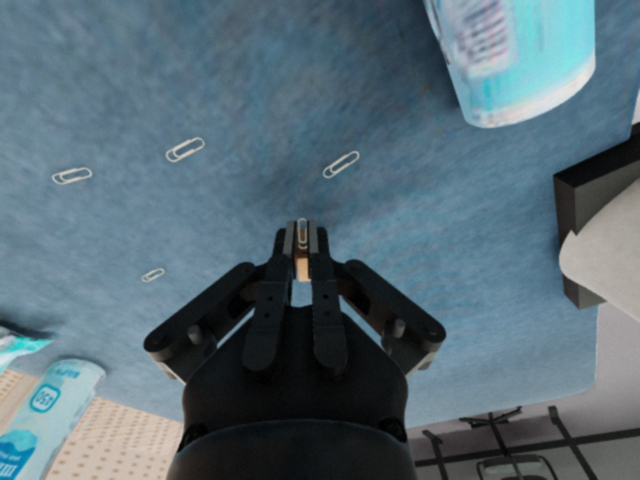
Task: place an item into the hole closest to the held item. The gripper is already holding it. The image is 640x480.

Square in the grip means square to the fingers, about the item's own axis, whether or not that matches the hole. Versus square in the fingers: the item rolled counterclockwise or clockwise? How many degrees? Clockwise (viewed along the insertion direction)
Can't tell exactly from this view: somewhere between 20° clockwise and 13° counterclockwise. I'd look again from closer, or from another side.
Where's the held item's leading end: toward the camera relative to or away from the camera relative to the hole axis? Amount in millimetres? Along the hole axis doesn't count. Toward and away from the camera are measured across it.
away, 4.6 mm
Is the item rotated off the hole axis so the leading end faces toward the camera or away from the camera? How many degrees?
away, 2°
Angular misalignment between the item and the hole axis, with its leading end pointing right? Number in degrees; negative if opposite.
-1
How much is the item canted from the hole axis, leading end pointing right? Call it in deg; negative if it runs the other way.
-1
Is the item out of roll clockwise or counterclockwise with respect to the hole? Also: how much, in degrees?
Unclear from this view: somewhere between 28° clockwise and 6° counterclockwise. A closer look or another angle would help.
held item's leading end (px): (303, 248)
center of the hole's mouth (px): (307, 252)
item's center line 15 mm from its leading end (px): (302, 233)
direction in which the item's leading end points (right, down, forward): [0.00, 0.75, 0.66]
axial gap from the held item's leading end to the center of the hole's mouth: 0.2 mm
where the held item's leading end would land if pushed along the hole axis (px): (303, 248)
